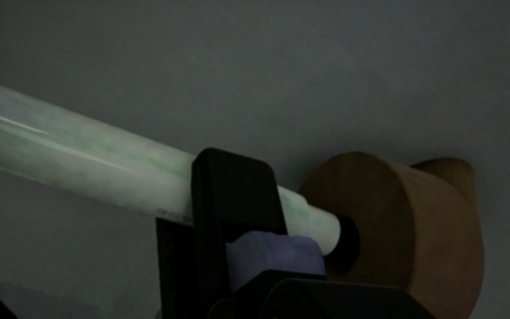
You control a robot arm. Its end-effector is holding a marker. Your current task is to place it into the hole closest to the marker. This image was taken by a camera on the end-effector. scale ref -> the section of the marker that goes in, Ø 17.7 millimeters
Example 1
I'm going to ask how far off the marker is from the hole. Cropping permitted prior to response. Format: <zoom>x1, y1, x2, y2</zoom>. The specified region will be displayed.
<zoom>130, 29, 420, 319</zoom>
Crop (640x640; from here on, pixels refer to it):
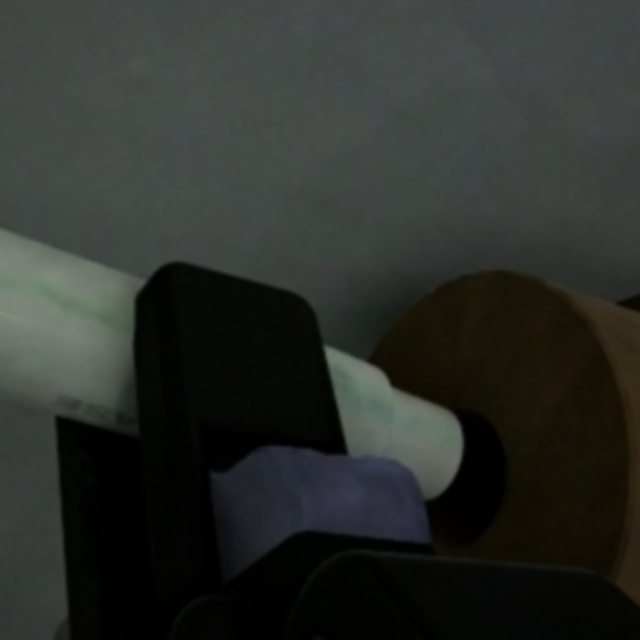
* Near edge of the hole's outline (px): [504, 488]
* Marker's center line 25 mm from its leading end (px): [283, 405]
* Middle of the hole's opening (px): [454, 477]

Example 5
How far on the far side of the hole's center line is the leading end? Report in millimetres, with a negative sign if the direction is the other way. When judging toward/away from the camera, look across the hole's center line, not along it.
-3
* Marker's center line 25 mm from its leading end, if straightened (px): [285, 423]

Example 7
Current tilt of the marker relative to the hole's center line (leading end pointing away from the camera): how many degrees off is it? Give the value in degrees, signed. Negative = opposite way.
-4

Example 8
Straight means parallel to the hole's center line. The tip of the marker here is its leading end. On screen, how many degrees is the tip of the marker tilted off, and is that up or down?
5°, down

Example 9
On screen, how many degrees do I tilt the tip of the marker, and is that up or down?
5°, up
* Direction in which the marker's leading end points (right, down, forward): [0.84, 0.32, 0.44]
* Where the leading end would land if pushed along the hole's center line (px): [471, 462]
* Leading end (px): [434, 455]
